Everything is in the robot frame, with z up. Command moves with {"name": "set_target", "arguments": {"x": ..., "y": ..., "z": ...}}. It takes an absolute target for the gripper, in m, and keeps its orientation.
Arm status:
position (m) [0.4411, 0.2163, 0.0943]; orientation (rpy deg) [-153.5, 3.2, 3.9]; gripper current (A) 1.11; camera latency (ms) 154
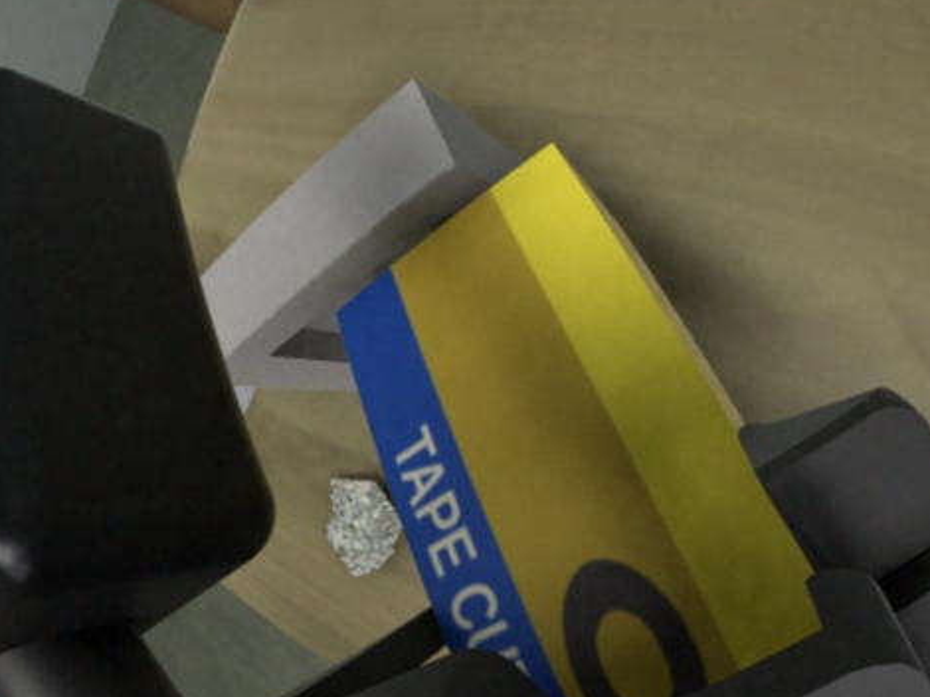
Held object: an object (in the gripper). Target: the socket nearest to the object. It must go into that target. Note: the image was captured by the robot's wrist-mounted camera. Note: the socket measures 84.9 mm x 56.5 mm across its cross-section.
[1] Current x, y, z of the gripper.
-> [0.4411, 0.2163, 0.0943]
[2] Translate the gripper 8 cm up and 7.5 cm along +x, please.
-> {"name": "set_target", "arguments": {"x": 0.5161, "y": 0.2163, "z": 0.1743}}
